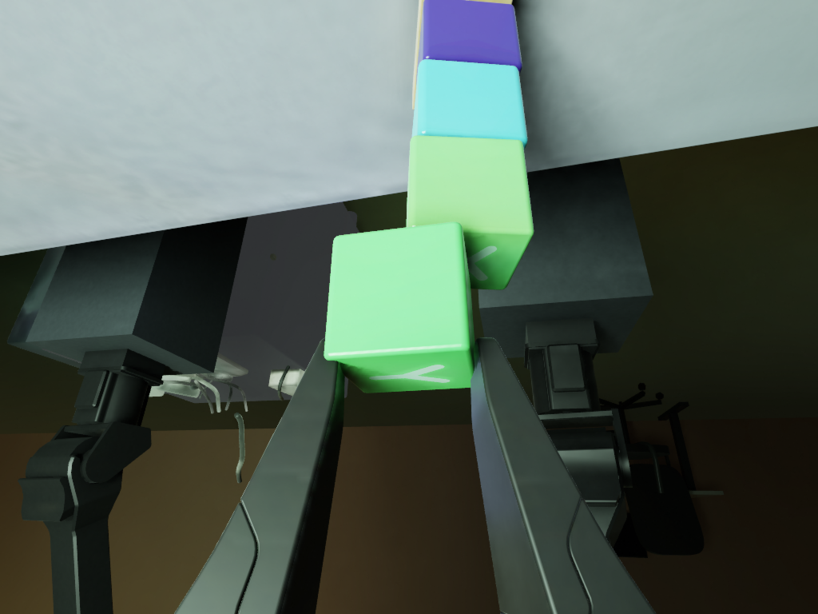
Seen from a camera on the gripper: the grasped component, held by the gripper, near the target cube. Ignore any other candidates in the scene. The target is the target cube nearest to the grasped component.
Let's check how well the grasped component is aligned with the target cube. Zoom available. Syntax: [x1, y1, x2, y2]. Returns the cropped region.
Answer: [140, 50, 570, 480]
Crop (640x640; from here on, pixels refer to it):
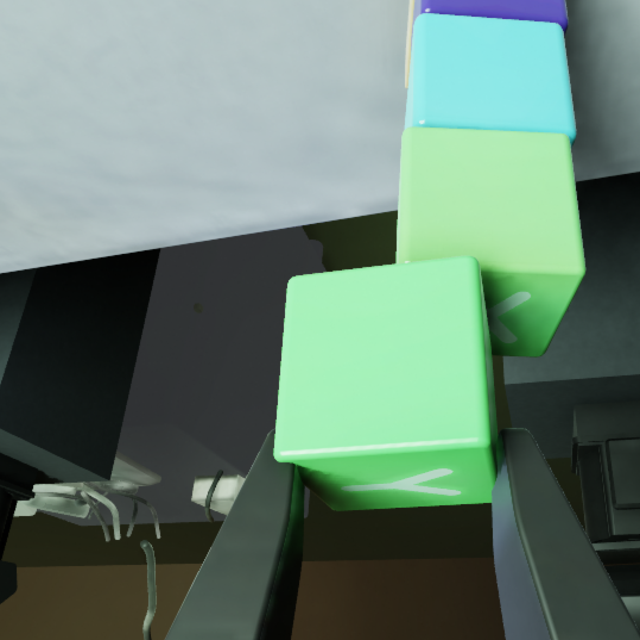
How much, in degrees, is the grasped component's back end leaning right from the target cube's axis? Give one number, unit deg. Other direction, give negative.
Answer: +1
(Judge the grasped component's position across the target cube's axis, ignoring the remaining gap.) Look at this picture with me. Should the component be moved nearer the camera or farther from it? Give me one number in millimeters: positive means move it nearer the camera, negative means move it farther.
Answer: -4.2 mm
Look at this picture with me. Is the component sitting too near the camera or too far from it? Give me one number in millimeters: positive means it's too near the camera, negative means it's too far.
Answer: +4.2 mm
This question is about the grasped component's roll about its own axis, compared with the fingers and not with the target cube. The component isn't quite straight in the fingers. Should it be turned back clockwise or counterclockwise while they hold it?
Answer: It should be turned back clockwise, 13 degrees.
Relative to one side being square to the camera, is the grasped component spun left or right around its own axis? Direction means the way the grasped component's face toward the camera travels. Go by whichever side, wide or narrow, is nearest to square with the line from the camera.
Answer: Left
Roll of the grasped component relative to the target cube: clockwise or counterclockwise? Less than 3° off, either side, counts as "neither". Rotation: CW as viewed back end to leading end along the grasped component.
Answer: Counterclockwise
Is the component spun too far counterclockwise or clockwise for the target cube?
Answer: Counterclockwise
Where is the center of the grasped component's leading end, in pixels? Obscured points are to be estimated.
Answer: (398, 313)
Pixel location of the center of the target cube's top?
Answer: (480, 317)
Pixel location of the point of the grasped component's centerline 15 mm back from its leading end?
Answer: (398, 395)
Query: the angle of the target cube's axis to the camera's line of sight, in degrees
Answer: 59
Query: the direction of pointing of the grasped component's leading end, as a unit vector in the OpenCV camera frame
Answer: [-0.01, -0.90, 0.43]
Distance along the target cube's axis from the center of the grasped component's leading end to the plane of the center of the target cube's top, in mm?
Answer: 1.4 mm
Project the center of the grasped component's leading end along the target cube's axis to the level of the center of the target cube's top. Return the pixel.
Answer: (398, 306)
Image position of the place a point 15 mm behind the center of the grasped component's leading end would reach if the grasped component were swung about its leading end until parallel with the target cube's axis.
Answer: (396, 395)
